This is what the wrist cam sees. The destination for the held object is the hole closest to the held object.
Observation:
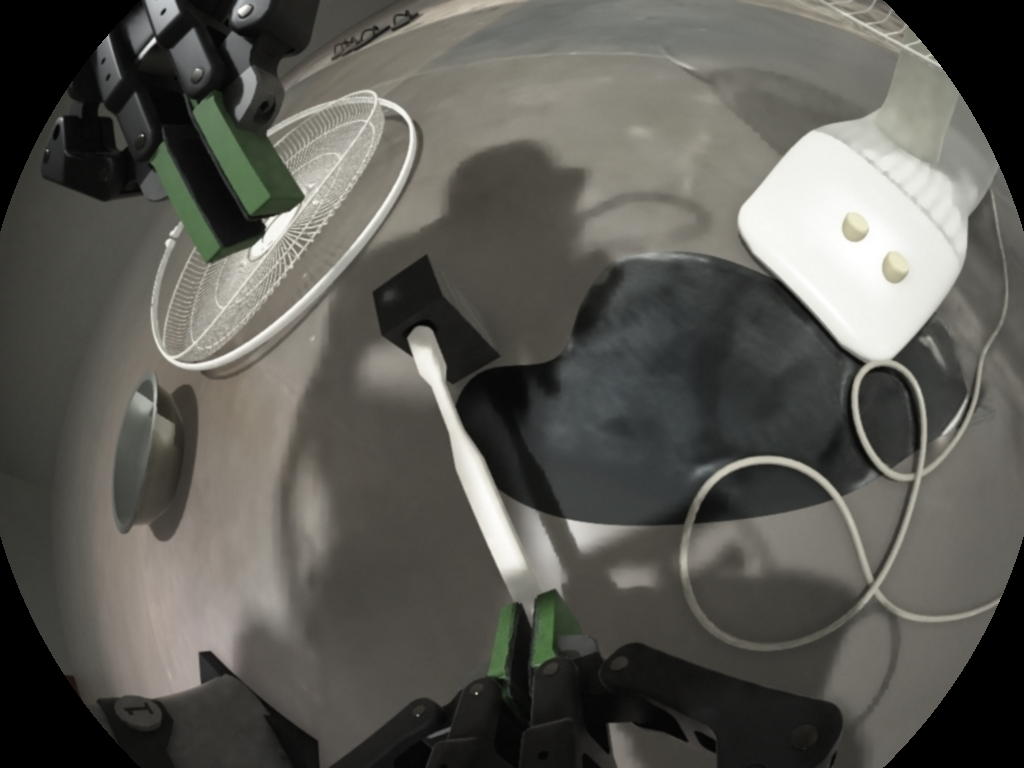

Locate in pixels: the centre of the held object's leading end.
[418, 329]

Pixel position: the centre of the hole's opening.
[419, 332]

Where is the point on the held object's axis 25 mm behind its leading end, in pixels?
[433, 371]

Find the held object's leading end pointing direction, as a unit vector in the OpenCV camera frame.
[-0.40, -0.83, 0.38]

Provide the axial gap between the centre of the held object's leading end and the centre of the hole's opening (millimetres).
2

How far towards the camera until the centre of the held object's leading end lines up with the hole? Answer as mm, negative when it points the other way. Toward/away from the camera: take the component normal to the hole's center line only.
-6

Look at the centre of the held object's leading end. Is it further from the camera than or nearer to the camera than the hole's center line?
nearer

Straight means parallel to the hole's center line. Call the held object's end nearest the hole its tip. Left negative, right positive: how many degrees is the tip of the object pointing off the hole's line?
-2°

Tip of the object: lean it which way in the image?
Right

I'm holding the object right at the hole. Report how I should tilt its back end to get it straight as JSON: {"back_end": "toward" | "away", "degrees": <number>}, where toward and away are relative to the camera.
{"back_end": "toward", "degrees": 4}

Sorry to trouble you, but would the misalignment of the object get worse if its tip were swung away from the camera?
No
